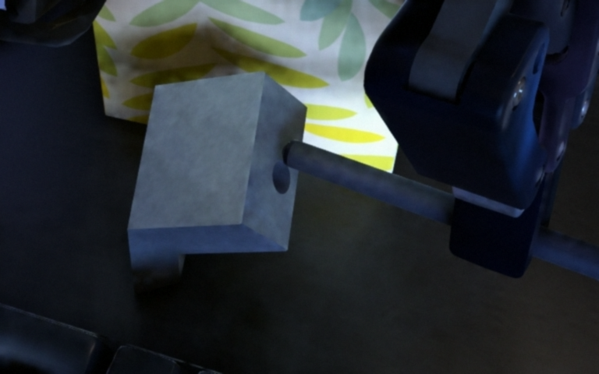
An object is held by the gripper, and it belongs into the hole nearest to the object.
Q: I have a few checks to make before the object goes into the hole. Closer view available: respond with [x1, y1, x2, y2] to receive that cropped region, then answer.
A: [200, 80, 360, 240]
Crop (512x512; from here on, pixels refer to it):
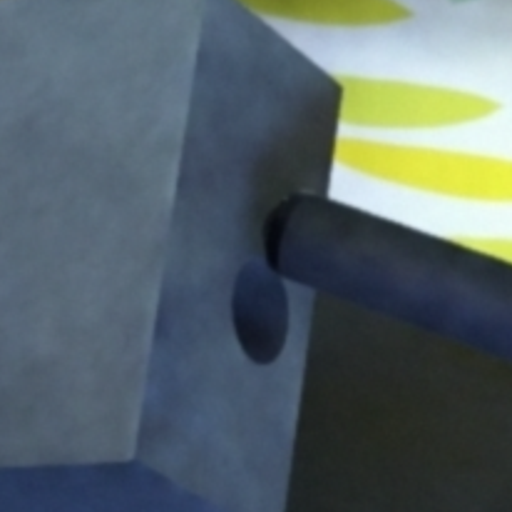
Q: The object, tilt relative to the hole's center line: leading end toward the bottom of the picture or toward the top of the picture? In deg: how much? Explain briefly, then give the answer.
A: Leading end at (267, 224)
10 mm back along its center line: (360, 257)
If it were straight, that would be at (360, 216)
The difference has a component of 41.3 px toward the bottom of the picture
At about 10.93 px/mm, that's 41.3 / 10.93 = 3.8 mm
Its back end leans asin(3.8 / 10) = 22° that way, so its leading end points toward the top of the picture
Final answer: Up, 22°
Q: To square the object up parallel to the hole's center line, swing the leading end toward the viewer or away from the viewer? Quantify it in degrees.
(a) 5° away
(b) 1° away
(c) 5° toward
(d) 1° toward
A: a
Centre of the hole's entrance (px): (260, 310)
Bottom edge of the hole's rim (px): (265, 364)
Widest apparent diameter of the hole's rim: 108 px
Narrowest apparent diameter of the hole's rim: 57 px
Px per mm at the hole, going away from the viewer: 5.6
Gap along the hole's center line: 1.4 mm
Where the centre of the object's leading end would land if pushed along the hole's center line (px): (254, 225)
